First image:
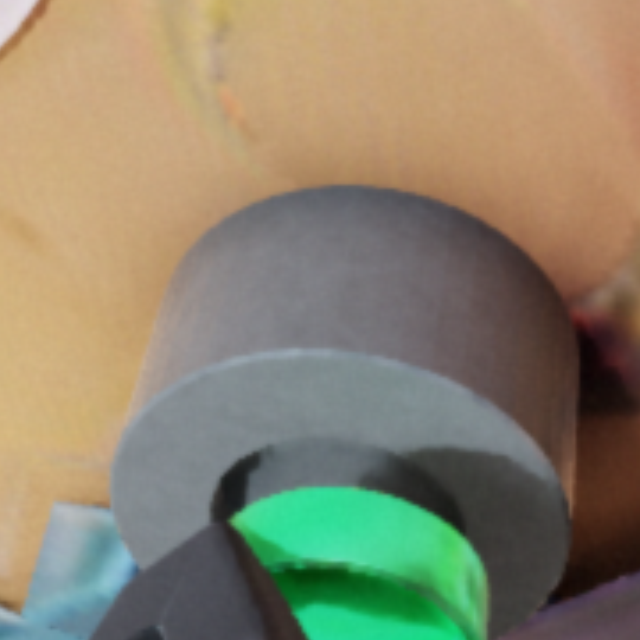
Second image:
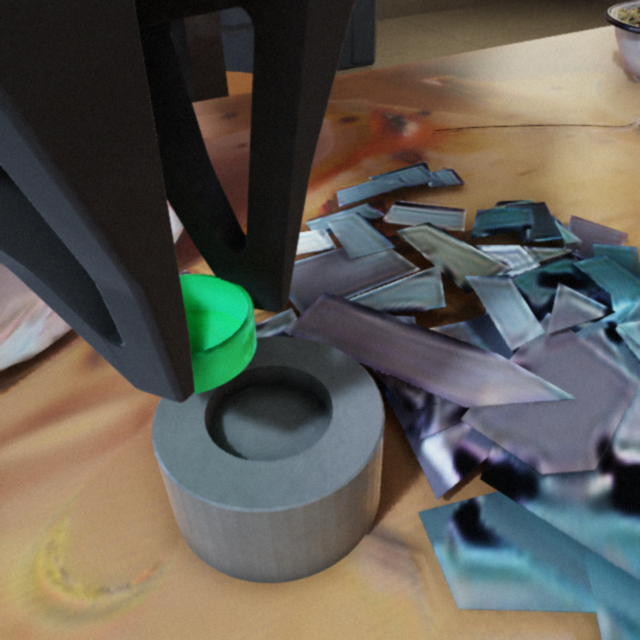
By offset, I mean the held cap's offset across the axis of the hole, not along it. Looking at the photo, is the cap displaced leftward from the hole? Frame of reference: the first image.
No

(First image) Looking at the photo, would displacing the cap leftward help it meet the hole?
Yes

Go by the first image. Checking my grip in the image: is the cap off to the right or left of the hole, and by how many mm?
Right, 2.2 mm

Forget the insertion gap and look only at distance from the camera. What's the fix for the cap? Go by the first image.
Move it away from the camera.

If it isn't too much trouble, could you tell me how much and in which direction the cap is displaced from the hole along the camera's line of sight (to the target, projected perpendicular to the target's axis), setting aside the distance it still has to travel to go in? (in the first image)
15.6 mm toward the camera
